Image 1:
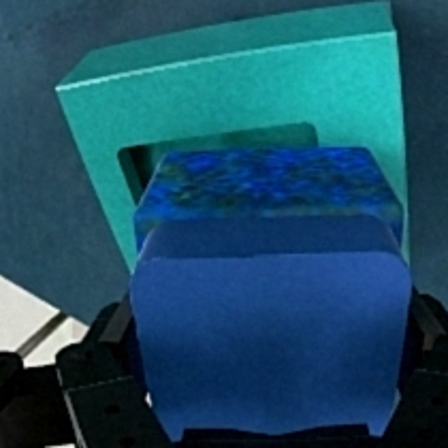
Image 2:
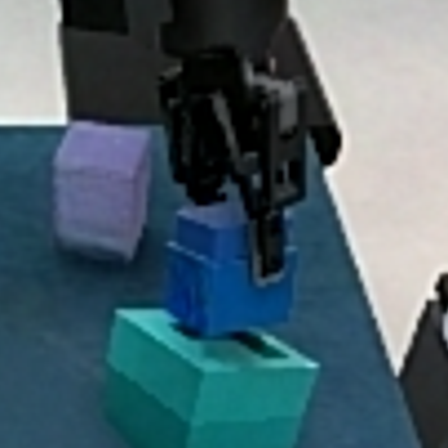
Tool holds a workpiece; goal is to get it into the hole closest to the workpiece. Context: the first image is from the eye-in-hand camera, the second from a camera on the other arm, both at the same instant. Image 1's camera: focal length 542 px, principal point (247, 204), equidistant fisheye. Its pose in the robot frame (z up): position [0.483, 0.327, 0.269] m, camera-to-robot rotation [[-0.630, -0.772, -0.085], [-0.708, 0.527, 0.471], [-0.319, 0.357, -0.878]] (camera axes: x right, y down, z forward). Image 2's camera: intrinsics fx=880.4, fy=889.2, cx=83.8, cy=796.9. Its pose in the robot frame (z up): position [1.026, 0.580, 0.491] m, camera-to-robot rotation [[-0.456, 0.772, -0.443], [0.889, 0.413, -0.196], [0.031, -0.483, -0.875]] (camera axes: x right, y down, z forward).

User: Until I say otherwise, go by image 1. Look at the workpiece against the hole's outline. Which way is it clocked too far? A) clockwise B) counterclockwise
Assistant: A
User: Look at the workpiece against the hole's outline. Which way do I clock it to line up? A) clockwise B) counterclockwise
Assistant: B
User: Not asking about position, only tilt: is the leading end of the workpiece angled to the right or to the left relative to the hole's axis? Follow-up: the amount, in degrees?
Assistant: 3 degrees left
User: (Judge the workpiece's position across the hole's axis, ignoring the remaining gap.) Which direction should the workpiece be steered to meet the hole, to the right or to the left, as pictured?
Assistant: It should be steered to the left.
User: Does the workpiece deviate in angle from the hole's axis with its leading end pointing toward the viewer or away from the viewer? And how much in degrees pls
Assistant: 12 degrees away
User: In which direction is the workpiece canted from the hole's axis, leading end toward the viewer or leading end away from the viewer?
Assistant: Away
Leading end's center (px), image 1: (268, 243)
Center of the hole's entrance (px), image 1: (232, 218)
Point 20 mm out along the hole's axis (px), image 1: (224, 257)
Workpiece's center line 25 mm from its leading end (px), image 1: (270, 285)
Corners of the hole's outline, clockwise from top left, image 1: (114, 148), (314, 120), (337, 279), (169, 292)
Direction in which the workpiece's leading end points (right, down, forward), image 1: [0.02, -0.41, 0.91]
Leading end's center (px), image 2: (226, 316)
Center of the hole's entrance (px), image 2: (229, 341)
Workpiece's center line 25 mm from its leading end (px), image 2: (229, 275)
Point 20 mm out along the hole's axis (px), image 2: (238, 309)
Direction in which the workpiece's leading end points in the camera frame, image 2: [0.05, 0.72, 0.70]
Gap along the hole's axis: 11 mm
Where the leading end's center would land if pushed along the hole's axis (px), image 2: (222, 334)
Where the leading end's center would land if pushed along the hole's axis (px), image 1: (271, 222)
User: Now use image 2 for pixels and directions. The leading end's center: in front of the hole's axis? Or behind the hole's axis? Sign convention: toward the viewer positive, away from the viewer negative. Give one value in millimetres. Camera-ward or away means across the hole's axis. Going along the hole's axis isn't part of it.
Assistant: -12
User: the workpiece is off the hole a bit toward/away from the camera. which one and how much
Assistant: away, 12 mm
